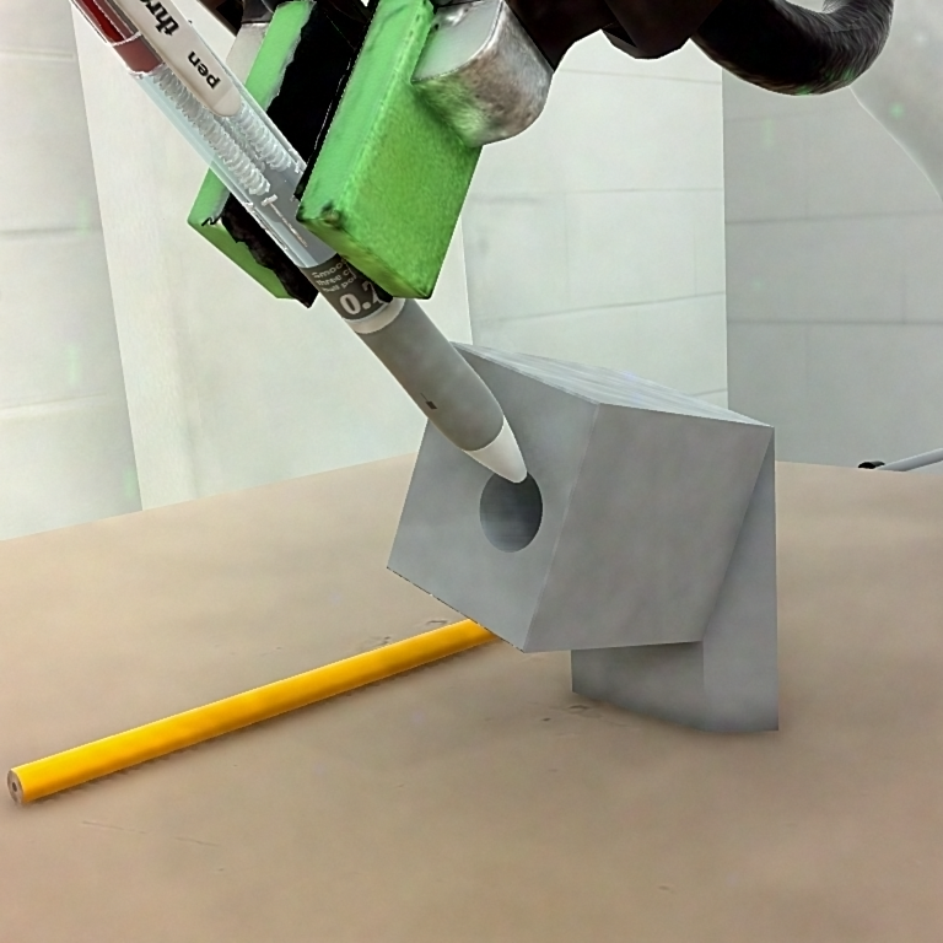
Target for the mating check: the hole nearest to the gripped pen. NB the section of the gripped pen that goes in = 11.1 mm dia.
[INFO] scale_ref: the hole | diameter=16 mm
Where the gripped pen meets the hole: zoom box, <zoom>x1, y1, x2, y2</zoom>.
<zoom>330, 330, 610, 610</zoom>
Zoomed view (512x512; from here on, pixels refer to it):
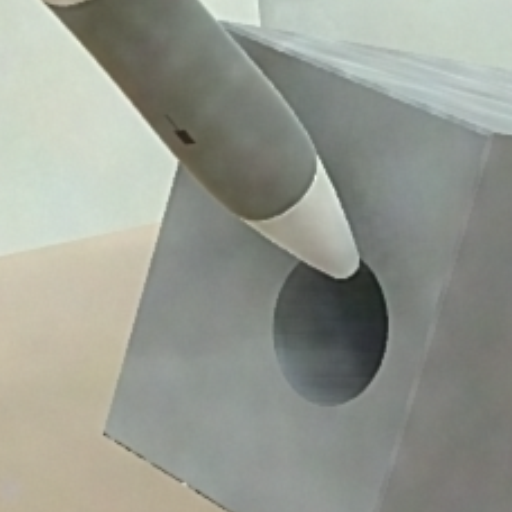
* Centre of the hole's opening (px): (329, 327)
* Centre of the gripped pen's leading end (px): (345, 265)
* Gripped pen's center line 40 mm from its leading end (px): (145, 28)
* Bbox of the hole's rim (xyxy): [273, 248, 388, 405]
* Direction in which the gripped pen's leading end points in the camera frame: [0.46, 0.52, 0.72]
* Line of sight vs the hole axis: 42.9°
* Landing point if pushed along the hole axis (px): (361, 266)

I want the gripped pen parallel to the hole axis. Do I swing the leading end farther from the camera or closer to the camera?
Closer

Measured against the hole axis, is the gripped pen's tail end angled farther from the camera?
No

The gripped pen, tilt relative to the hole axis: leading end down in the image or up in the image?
Down

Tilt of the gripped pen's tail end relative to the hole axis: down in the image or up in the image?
Up

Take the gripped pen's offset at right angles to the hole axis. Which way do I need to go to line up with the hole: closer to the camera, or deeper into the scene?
Deeper into the scene.

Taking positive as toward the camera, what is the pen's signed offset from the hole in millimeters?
+3.9 mm
